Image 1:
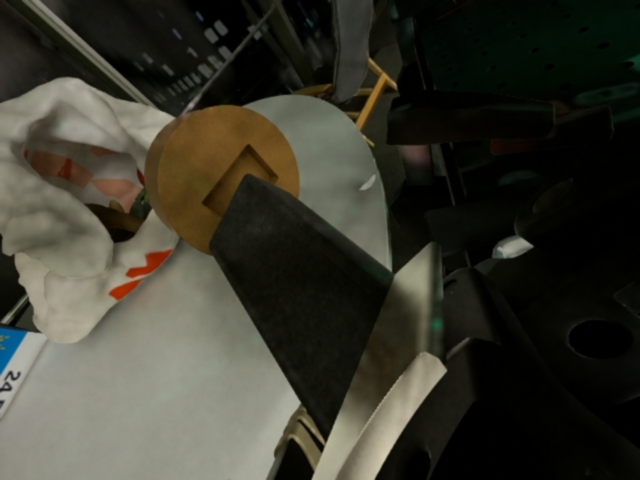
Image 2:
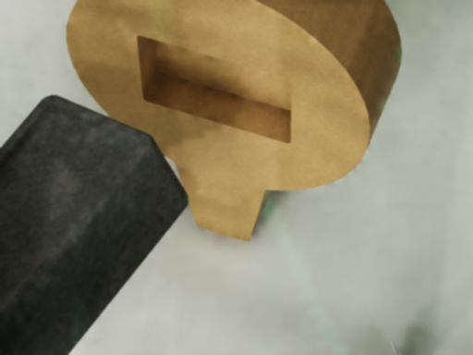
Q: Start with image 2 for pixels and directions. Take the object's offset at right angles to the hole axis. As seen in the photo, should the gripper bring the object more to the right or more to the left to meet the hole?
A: It should bring it more to the right.

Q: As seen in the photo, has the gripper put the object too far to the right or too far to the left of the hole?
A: It has put it too far to the left.

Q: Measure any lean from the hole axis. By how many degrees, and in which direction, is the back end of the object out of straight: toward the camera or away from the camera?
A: 12°, away from the camera

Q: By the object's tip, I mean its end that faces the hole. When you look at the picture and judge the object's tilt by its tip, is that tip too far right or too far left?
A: The tip is too far right.
